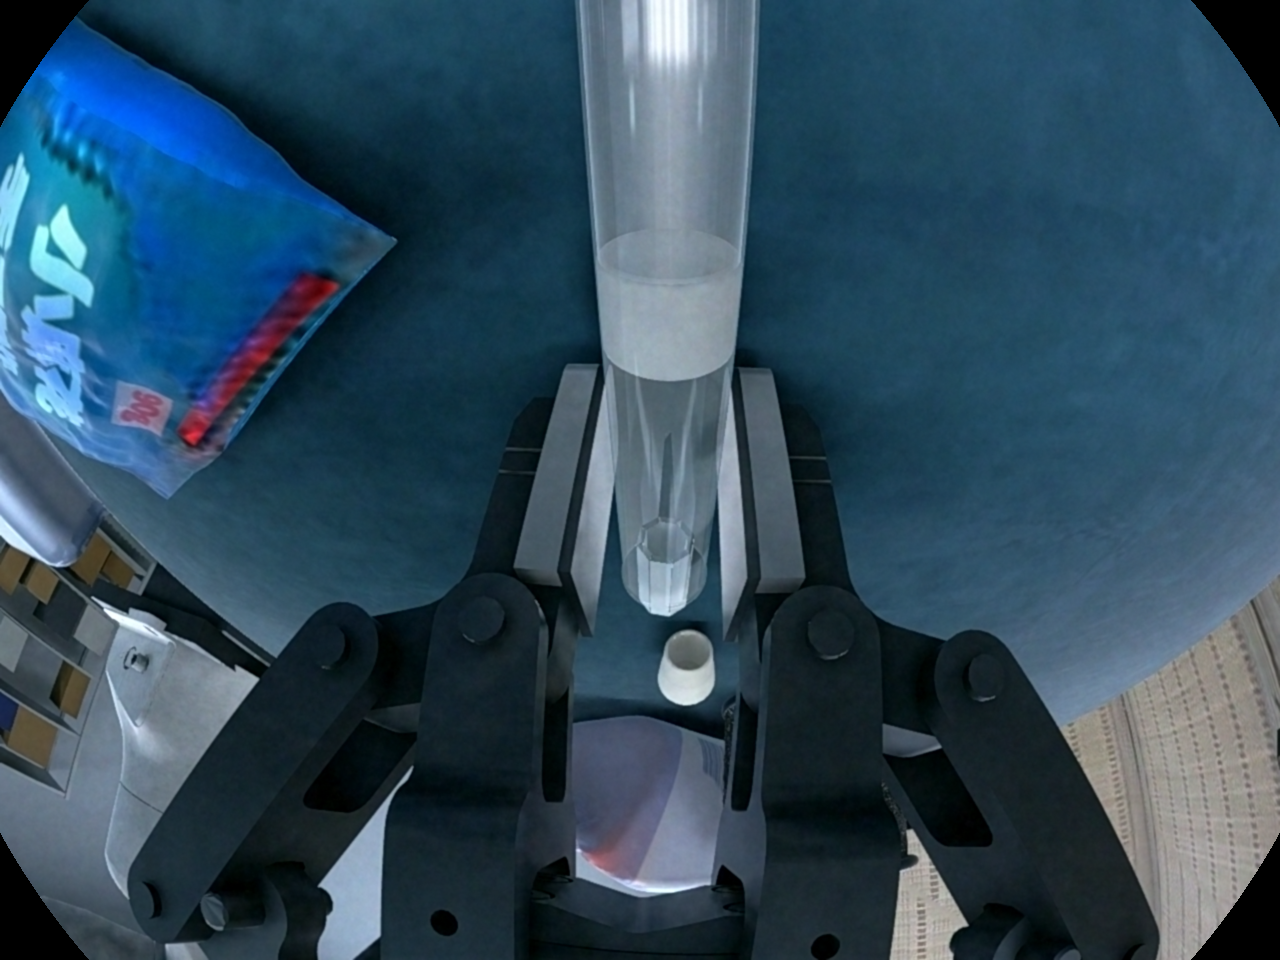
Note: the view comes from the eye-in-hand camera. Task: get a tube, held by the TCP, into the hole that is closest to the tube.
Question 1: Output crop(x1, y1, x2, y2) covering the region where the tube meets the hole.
crop(570, 490, 810, 730)
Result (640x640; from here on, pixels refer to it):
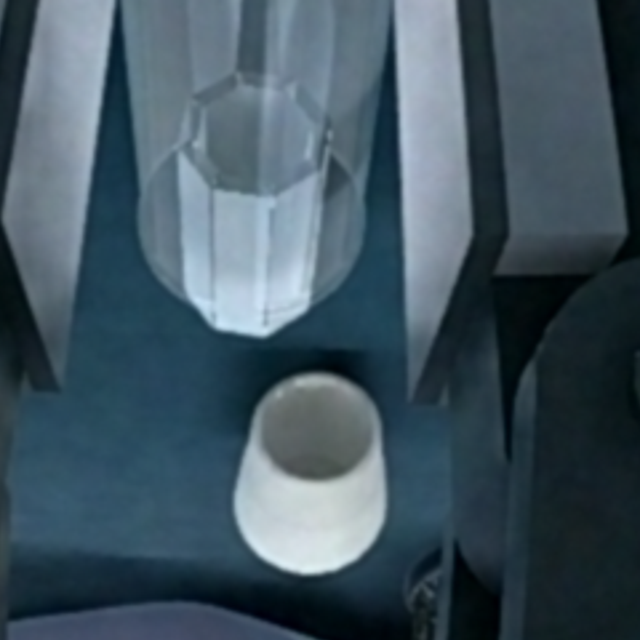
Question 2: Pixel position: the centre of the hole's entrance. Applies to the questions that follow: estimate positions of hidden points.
(316, 427)
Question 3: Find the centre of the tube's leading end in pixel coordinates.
(250, 278)
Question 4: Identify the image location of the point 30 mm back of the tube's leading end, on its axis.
(255, 90)
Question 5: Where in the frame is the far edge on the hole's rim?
(317, 376)
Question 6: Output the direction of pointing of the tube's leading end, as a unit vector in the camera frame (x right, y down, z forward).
[0.03, 0.66, 0.75]
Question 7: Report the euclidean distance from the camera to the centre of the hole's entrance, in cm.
15.5 cm
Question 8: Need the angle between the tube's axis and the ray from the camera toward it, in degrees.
28°
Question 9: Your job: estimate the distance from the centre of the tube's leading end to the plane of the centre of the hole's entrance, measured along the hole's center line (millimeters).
32.6 mm
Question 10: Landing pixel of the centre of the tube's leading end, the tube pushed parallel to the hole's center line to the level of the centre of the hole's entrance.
(253, 413)
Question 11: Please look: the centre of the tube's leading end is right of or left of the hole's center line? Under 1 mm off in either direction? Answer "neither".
Left
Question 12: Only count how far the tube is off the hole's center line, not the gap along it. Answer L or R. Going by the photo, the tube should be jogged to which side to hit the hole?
R
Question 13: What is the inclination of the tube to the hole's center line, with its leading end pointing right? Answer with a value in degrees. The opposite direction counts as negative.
-1
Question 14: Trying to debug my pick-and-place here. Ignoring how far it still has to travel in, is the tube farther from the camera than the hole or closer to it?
Farther
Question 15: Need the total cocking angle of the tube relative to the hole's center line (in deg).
2°
